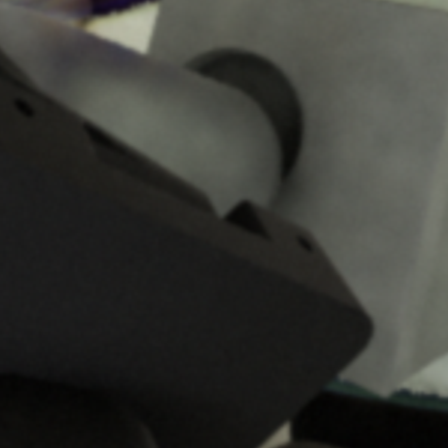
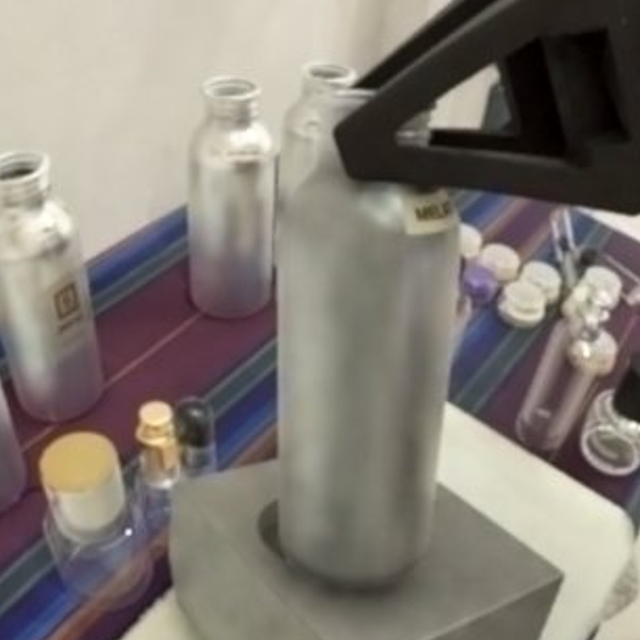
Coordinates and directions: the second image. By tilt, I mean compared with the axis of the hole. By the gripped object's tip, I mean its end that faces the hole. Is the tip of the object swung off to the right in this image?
Yes.
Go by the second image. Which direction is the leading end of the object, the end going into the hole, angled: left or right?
right
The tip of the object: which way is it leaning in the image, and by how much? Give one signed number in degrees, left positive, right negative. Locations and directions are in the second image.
-6°
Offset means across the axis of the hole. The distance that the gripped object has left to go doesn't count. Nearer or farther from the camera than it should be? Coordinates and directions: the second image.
nearer
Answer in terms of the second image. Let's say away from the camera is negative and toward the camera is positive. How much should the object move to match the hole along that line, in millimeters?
-10.0 mm
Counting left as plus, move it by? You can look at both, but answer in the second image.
9.4 mm
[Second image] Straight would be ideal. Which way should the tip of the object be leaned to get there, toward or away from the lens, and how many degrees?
Toward the lens, 4°
